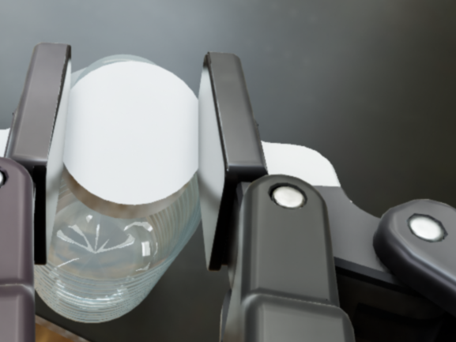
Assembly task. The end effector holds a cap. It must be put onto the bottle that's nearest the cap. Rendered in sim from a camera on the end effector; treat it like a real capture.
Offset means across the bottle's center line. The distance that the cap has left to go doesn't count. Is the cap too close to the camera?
Yes.

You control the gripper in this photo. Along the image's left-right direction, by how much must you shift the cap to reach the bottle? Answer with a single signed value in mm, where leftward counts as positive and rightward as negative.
+2.7 mm

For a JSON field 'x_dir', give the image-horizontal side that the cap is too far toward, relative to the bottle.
right
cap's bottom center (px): (128, 148)
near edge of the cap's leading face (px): (114, 217)
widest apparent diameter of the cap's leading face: 140 px
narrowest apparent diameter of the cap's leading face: 133 px
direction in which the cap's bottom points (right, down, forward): [-0.15, 0.45, 0.88]
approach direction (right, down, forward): [-0.15, 0.46, 0.88]
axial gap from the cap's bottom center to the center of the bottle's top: 7.8 mm
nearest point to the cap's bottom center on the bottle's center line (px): (127, 89)
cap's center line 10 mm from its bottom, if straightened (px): (132, 132)
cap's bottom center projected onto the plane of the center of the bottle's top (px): (125, 159)
